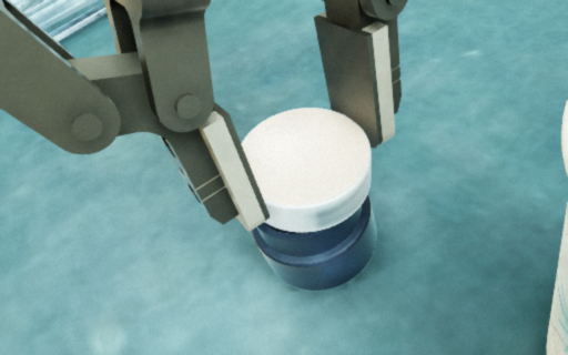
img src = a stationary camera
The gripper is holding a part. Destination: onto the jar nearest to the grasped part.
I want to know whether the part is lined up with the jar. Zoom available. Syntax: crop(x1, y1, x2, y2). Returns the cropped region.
crop(180, 60, 390, 270)
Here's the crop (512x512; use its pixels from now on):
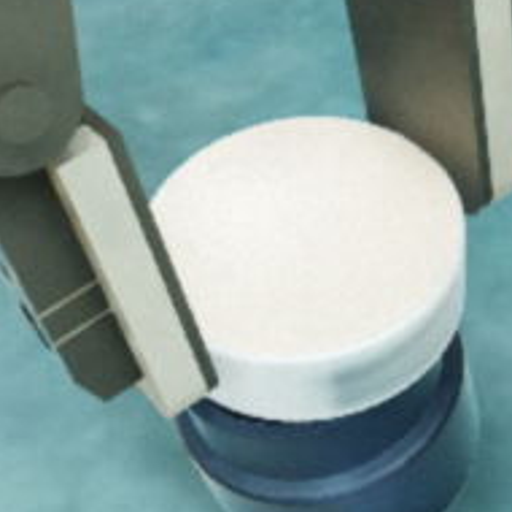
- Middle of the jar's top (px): x=293, y=319
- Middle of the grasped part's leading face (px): x=307, y=289
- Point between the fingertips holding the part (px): x=299, y=231
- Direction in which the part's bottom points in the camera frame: [0.15, 0.63, 0.76]
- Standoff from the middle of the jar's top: 3.5 mm
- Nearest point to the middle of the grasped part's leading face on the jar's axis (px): x=286, y=302
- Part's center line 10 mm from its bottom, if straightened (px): x=288, y=238
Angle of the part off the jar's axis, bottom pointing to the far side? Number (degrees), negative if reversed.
3
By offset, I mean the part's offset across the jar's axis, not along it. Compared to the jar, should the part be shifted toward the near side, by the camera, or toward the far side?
Toward the near side, 0.8 mm.
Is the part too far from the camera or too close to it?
Too far from the camera, by 0.8 mm.
